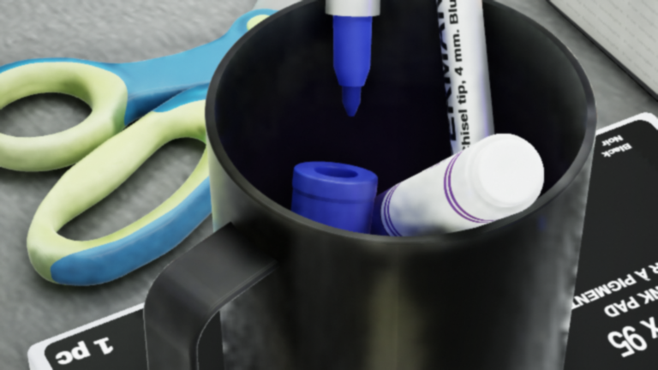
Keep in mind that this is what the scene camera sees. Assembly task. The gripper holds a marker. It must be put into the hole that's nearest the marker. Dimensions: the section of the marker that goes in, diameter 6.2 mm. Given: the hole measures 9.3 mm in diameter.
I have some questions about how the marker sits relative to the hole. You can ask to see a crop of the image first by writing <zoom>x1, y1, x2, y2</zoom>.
<zoom>210, 0, 490, 280</zoom>
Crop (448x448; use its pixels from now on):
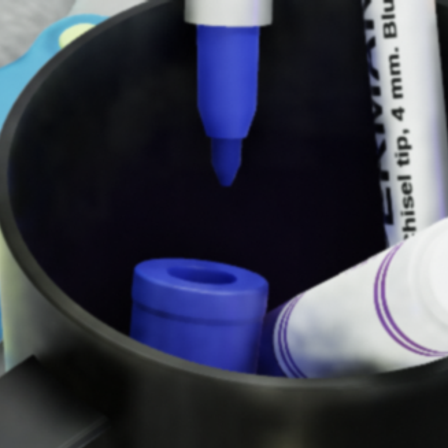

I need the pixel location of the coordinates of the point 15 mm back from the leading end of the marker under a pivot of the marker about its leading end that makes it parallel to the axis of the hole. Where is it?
(237, 80)

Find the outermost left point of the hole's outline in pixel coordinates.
(168, 271)

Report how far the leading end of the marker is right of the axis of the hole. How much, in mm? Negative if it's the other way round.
+1.9

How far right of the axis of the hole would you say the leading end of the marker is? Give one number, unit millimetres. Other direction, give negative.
+1.9

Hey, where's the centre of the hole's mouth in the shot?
(201, 275)

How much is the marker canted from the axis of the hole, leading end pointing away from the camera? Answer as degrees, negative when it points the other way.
-3

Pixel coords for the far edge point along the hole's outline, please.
(202, 267)

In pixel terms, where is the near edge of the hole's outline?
(200, 282)

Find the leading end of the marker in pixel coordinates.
(225, 185)

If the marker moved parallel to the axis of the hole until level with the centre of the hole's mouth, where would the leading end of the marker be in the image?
(215, 274)

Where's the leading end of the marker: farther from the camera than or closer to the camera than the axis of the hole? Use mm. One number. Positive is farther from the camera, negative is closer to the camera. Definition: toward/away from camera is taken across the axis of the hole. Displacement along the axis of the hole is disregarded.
+1.5

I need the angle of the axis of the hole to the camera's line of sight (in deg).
77

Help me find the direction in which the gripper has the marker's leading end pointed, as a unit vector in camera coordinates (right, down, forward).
[-0.02, 0.98, 0.19]

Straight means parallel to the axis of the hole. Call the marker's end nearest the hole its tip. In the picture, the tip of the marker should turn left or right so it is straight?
left

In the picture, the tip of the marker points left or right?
right
